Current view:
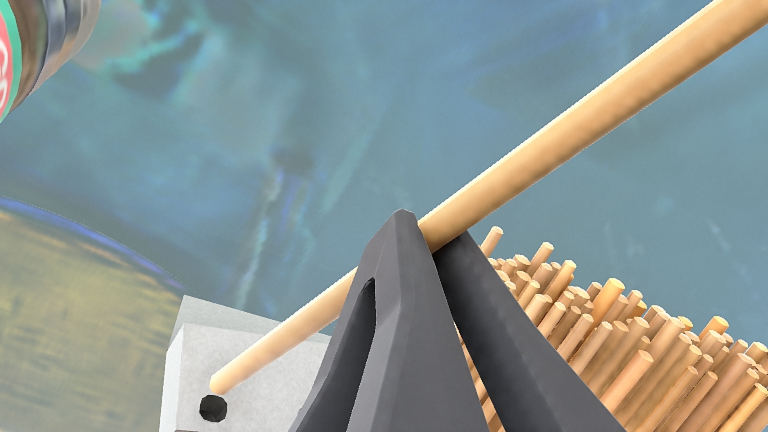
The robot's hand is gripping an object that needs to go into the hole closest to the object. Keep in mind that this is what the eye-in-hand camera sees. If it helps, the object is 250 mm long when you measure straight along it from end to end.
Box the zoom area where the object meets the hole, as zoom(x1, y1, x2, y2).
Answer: zoom(140, 312, 260, 432)
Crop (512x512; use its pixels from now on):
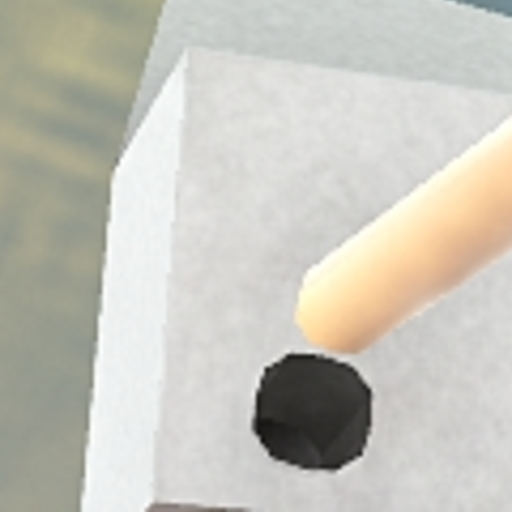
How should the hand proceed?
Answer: Tilt the object's rear end 10° up in the image, pivoting on its leading end. Shift the object 3.0 mm right and 1.5 mm down in the image. Then guide it straight in.
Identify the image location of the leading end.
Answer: (339, 308)
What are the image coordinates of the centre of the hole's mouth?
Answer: (313, 411)
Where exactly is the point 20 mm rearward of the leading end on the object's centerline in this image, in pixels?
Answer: (422, 249)
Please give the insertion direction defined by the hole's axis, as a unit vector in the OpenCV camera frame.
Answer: [-0.44, 0.54, 0.72]
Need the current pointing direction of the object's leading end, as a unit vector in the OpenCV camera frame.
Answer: [-0.46, 0.38, 0.80]
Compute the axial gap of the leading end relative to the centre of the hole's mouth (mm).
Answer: 16.5 mm
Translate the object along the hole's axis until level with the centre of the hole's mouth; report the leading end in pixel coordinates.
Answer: (279, 387)
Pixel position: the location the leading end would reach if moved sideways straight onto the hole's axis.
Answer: (375, 333)
